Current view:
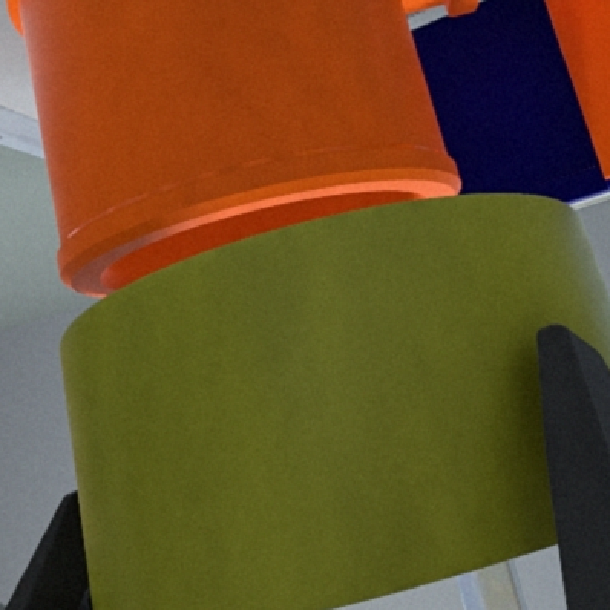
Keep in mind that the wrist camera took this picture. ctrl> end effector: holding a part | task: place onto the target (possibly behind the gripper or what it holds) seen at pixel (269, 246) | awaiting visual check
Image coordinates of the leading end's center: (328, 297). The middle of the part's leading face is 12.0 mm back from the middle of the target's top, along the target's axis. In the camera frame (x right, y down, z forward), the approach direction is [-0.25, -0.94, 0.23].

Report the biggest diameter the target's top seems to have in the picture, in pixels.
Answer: 405
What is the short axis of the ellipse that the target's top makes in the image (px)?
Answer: 78
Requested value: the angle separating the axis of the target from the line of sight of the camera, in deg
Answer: 79
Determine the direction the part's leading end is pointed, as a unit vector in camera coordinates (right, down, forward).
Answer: [-0.24, -0.91, 0.33]
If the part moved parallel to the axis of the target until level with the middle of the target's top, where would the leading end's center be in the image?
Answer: (313, 234)
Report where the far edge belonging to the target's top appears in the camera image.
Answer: (281, 274)
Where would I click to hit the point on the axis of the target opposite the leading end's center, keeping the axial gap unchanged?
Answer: (284, 308)
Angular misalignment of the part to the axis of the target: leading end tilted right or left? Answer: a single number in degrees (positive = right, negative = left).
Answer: 0
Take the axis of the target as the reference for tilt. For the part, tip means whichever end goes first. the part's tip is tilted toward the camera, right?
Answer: no
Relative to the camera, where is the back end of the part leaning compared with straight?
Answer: Toward the camera
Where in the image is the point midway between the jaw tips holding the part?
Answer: (296, 428)
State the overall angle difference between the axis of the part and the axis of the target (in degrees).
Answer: 6
